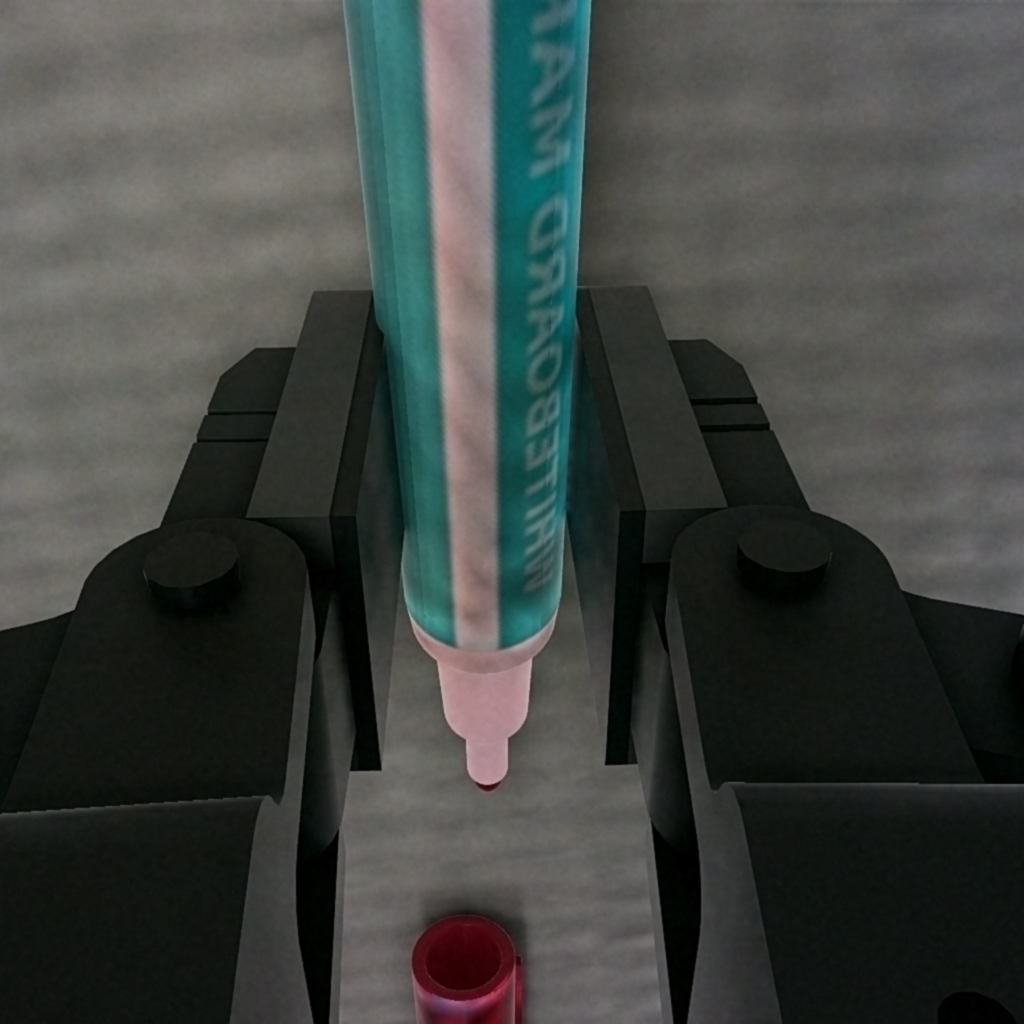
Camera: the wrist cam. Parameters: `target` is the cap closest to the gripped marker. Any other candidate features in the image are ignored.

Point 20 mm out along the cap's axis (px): [458, 861]
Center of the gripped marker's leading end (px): [488, 785]
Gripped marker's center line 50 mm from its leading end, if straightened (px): [478, 446]
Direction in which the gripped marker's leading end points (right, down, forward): [0.00, 0.67, 0.74]
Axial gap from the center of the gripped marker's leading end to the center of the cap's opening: 36.7 mm
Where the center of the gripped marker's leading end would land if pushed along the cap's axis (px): [493, 968]
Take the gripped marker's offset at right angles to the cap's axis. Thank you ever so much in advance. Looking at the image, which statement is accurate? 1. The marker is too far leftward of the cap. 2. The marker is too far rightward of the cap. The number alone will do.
2
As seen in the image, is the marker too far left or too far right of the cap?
Too far right
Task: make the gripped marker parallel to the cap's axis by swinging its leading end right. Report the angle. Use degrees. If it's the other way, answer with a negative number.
0
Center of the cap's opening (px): [463, 955]
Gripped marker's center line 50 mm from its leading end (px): [481, 536]
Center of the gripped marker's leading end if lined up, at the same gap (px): [454, 772]
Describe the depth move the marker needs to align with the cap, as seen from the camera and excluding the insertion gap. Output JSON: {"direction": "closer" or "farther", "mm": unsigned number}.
{"direction": "farther", "mm": 2.6}
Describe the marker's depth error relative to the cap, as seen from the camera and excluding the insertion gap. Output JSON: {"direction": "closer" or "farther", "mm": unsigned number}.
{"direction": "closer", "mm": 2.6}
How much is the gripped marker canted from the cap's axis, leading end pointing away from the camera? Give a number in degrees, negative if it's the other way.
17
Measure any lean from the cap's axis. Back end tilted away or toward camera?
toward
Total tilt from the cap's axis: 17°
